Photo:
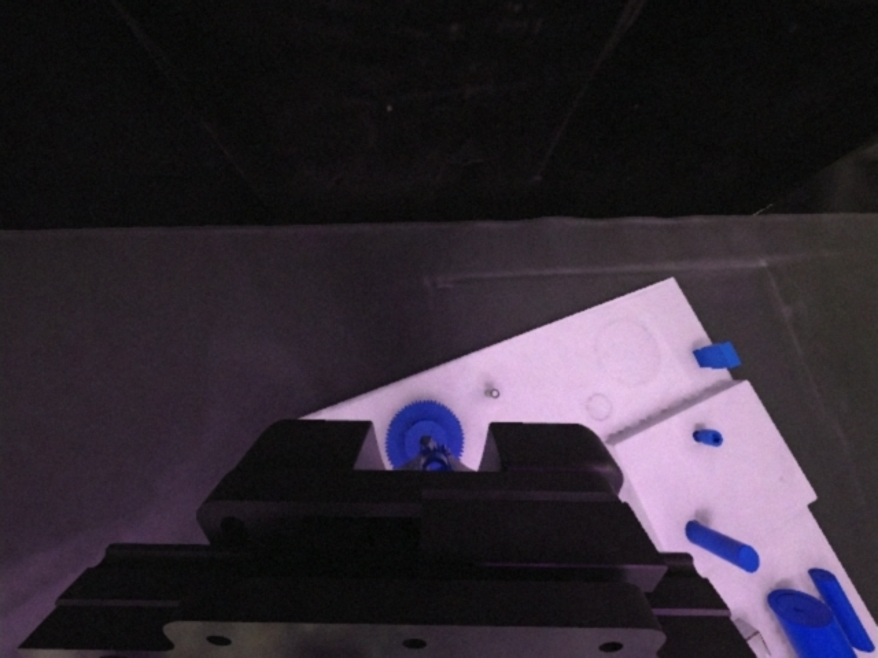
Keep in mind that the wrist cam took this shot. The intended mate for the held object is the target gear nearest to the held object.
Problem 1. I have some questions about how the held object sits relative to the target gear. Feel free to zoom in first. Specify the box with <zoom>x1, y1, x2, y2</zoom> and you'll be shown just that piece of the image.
<zoom>340, 410, 480, 550</zoom>
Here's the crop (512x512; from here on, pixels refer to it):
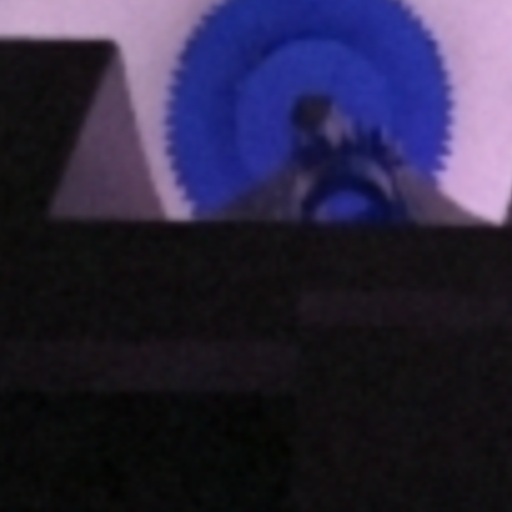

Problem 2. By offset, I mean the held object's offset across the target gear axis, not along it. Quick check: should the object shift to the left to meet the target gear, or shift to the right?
It should shift to the left.

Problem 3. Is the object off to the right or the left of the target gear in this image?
The right

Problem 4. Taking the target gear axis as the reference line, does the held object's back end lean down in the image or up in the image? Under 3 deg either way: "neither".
Down

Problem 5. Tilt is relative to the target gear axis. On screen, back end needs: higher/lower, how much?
Higher, 5.3°

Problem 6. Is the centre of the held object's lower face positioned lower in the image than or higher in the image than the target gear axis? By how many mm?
3.8 mm lower

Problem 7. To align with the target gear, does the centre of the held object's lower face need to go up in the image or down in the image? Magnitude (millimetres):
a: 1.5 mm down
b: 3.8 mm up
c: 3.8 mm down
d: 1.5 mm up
b
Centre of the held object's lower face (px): (345, 183)
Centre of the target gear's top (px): (314, 122)
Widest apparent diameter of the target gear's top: 176 px
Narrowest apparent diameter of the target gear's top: 163 px
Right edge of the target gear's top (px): (396, 120)
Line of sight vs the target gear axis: 9.7 deg
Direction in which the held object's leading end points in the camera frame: [-0.02, 0.14, 0.99]

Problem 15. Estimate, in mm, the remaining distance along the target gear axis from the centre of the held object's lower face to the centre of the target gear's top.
Hard to tell from nearly end-on: roughly 25 to 48 mm. A look from the side would help.
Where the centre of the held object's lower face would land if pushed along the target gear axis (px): (330, 142)
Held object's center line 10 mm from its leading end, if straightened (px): (351, 197)
